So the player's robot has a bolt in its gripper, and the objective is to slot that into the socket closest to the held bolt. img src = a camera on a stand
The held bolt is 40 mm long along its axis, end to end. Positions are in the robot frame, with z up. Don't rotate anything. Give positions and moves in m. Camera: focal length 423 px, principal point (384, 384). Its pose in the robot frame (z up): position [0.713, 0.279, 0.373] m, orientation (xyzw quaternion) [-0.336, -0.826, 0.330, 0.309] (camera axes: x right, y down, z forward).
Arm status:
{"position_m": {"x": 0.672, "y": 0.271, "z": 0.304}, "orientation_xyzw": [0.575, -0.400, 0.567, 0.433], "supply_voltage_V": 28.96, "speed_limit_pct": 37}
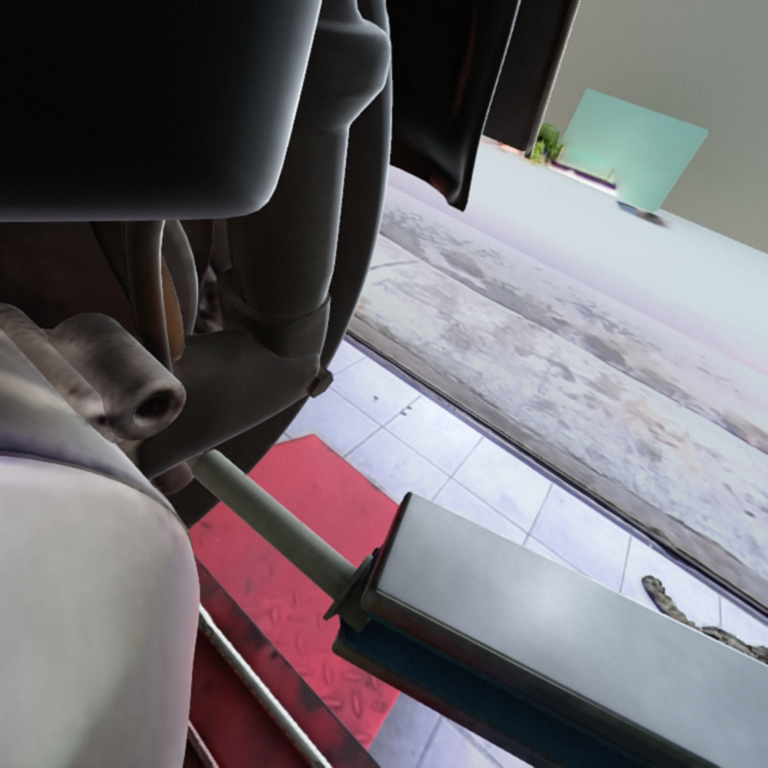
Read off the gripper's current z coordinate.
0.304
